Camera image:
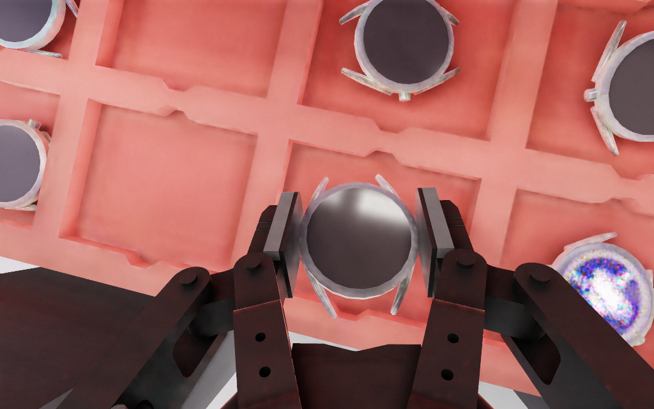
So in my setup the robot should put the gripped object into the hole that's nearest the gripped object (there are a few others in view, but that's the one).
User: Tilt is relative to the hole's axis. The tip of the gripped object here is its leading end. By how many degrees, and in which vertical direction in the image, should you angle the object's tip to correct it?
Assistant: 20° up
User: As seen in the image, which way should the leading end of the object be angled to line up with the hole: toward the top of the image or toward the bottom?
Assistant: top
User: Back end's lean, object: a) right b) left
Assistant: a
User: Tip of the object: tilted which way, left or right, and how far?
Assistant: 5° to the left
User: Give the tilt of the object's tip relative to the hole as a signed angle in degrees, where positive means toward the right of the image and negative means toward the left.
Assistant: -5°
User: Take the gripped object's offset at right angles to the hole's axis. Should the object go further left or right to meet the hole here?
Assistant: right
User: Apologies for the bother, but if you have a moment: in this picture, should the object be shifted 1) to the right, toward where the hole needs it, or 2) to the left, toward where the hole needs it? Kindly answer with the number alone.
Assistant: 1
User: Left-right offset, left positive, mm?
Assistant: 3.5 mm
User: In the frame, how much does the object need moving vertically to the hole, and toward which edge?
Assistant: 2.4 mm, toward the top edge
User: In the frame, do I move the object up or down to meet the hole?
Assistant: up
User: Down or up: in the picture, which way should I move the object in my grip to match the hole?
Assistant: up
